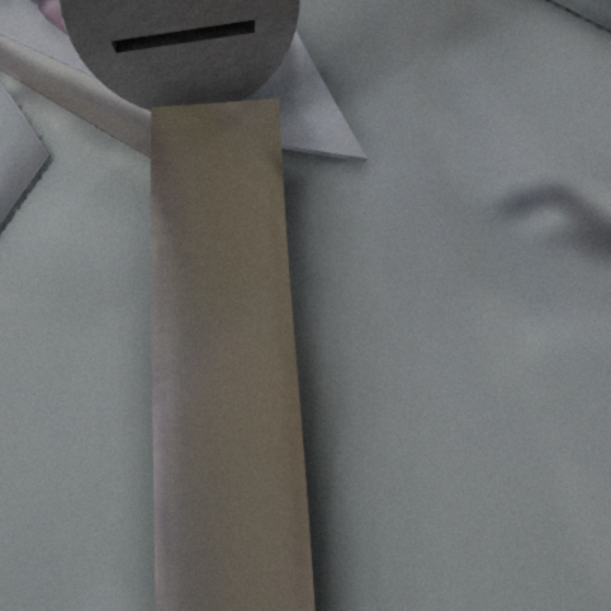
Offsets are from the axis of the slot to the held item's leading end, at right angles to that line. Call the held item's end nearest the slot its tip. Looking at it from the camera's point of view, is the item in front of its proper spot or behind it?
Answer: behind
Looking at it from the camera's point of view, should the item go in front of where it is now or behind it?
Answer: front
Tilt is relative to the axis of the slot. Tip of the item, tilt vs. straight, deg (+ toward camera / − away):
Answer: 7°
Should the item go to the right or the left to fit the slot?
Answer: It should go to the left.
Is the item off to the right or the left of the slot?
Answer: It's off to the right.
